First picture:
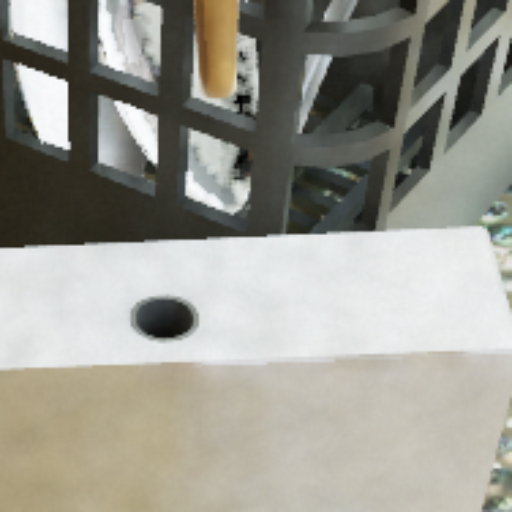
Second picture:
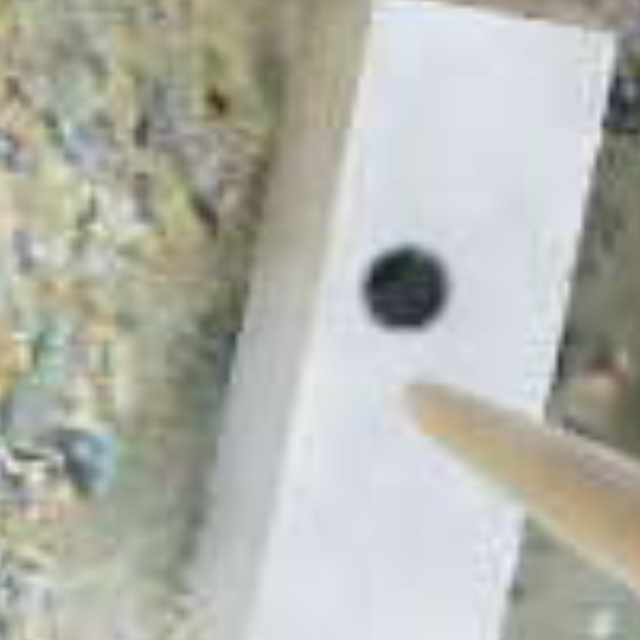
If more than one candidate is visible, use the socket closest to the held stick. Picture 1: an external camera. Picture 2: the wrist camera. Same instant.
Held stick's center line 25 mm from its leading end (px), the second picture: (490, 441)
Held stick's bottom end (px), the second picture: (421, 399)
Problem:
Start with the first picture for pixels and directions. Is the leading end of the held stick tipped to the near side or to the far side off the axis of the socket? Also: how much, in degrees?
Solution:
0.9° to the near side
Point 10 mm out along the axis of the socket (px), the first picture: (168, 240)
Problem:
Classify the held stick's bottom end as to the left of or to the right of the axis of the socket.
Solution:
Right
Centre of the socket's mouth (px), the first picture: (164, 318)
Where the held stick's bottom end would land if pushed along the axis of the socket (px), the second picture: (370, 331)
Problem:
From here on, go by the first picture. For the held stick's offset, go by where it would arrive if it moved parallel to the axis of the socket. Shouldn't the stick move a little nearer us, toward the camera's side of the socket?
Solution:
No
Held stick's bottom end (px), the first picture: (218, 88)
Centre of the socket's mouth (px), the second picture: (405, 289)
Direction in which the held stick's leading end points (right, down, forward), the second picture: [-0.24, 0.00, 0.97]
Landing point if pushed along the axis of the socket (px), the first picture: (201, 330)
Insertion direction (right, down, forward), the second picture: [-0.21, -0.08, 0.98]
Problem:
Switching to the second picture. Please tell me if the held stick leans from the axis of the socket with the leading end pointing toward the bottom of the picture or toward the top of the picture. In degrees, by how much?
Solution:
4.3° down
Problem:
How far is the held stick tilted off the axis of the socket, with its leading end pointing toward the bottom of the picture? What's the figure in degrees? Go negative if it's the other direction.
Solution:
4.3
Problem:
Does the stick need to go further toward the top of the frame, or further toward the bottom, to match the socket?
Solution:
Further toward the top
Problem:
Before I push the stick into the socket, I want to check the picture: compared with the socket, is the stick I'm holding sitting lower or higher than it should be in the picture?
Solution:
lower
